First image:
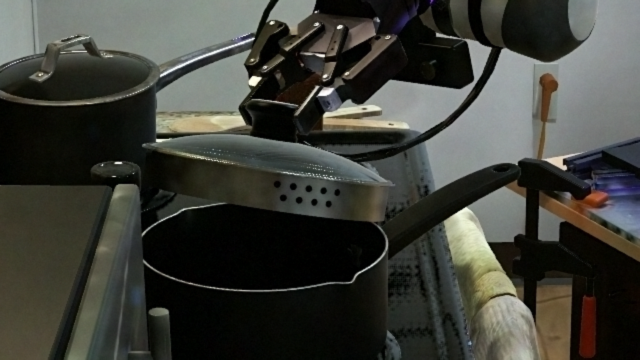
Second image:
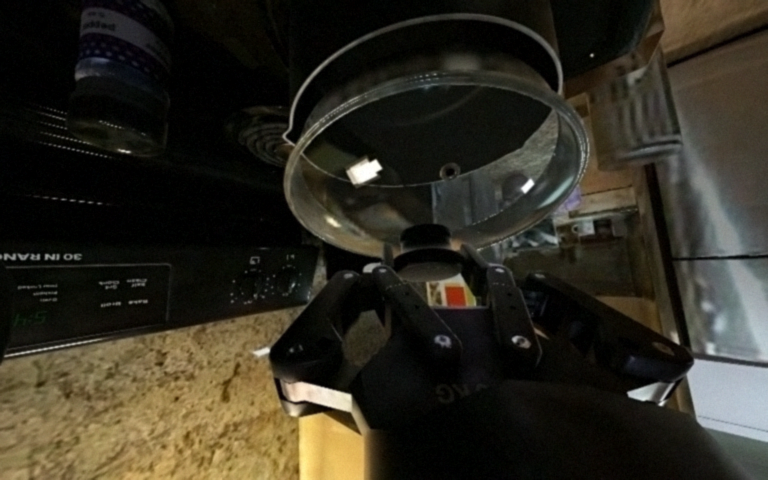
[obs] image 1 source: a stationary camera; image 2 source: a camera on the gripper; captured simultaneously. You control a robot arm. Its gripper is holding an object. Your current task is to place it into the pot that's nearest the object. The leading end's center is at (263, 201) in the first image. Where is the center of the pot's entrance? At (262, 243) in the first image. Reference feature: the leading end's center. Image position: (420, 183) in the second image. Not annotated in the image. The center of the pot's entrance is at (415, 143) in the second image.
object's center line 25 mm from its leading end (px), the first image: (268, 170)
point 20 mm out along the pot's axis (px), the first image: (262, 220)
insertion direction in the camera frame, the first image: [0.00, 0.94, 0.33]
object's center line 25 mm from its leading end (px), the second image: (422, 208)
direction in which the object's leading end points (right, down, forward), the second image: [0.00, -0.90, 0.43]
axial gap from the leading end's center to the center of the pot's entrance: 36.5 mm
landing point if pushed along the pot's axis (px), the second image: (416, 143)
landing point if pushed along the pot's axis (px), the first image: (263, 243)

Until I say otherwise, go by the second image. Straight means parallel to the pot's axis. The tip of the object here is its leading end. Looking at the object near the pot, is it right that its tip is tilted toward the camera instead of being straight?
No

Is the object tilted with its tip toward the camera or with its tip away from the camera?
It's tilted 19° with its tip away from the camera.

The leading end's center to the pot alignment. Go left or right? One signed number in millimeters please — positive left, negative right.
1.0
